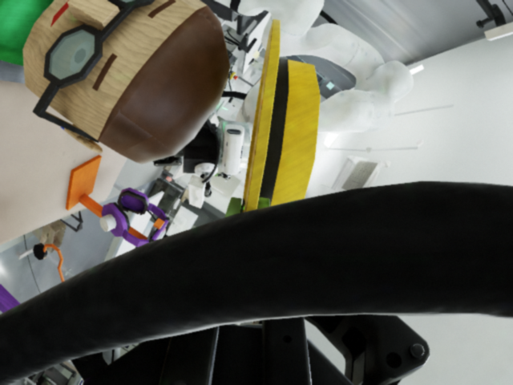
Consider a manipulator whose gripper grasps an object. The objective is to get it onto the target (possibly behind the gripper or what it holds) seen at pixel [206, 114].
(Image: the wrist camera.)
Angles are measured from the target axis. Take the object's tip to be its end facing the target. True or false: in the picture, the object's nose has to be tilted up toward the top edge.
True
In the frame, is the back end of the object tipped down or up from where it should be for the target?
up
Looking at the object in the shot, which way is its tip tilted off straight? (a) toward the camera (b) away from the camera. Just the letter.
b
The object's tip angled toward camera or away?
away
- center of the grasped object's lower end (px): (251, 144)
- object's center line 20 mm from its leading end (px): (275, 147)
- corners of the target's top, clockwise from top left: (224, 83), (221, 100), (192, 142), (188, 132)
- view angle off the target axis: 80°
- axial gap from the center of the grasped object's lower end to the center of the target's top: 45.2 mm
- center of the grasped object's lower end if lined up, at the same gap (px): (252, 143)
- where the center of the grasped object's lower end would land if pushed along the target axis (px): (206, 115)
